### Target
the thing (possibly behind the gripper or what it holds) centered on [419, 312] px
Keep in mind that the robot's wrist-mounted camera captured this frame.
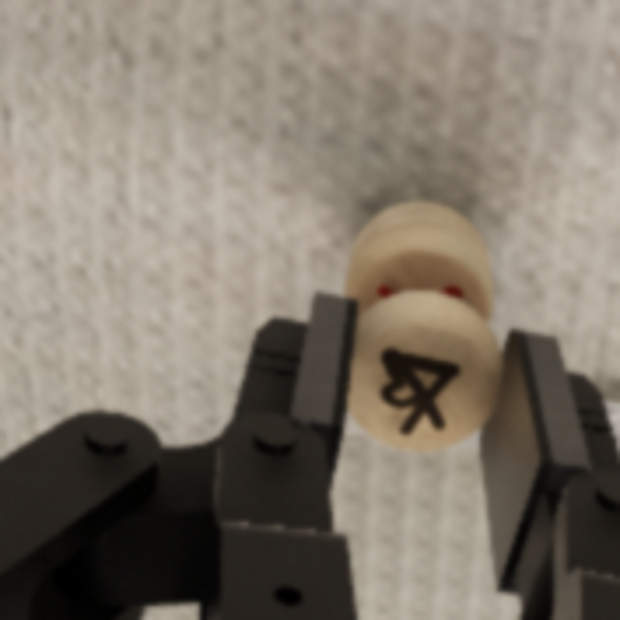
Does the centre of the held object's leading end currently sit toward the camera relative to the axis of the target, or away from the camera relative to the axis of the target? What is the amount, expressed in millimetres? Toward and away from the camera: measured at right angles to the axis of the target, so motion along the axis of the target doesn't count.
1.7 mm away
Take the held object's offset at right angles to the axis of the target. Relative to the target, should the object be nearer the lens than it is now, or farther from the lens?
Nearer
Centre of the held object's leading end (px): (420, 353)
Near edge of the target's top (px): (418, 248)
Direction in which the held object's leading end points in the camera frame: [-0.06, -0.45, 0.89]
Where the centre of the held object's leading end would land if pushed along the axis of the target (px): (420, 321)
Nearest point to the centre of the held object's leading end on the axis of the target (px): (419, 343)
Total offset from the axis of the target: 1.7 mm
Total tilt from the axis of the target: 2 degrees
